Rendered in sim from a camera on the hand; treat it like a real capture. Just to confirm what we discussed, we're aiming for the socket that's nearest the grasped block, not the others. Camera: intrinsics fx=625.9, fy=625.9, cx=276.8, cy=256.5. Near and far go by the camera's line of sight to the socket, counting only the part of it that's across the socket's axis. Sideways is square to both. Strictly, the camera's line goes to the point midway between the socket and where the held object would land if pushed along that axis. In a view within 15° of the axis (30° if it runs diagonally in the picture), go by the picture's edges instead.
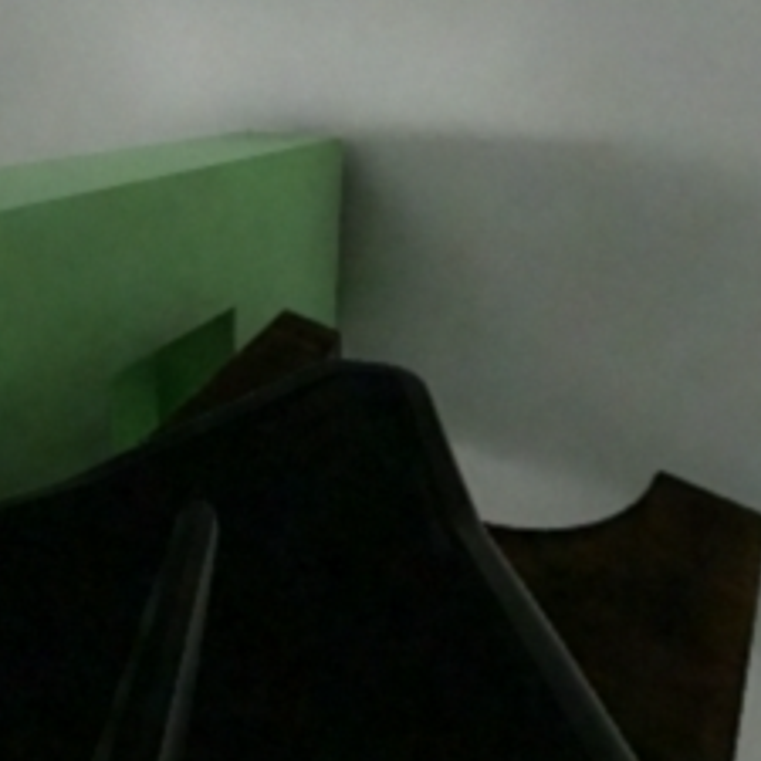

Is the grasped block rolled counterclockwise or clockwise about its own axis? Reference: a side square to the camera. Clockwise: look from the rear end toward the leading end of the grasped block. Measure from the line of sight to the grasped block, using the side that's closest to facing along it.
Clockwise

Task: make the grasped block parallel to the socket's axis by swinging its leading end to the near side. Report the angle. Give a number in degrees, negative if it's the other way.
0

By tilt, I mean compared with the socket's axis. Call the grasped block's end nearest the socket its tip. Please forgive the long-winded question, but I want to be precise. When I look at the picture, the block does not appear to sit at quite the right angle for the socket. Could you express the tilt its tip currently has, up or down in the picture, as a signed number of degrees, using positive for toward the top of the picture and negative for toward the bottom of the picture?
+9°

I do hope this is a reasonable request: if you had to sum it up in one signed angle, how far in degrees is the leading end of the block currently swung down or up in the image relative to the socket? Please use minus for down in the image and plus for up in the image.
+9°

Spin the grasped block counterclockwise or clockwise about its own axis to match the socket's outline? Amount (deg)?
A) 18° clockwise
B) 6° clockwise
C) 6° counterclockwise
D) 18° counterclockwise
A

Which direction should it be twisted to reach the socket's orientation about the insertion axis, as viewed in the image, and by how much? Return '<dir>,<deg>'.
clockwise,18

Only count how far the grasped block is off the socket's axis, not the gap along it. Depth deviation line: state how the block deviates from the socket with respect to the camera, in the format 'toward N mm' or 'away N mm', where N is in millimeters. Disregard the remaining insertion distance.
toward 3.7 mm

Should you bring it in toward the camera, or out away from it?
Out away from it

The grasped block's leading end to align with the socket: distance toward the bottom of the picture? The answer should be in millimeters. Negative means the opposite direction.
0.4

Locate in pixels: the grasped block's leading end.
[232, 437]

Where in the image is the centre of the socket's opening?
[182, 422]

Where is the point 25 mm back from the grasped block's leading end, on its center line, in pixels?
[384, 528]

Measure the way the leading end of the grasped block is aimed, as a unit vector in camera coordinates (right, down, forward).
[-0.80, -0.30, 0.52]

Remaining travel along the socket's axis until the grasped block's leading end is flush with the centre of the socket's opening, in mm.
11.2 mm

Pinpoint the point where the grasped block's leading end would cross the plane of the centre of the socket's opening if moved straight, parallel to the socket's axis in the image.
[171, 415]

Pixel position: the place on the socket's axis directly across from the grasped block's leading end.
[242, 444]
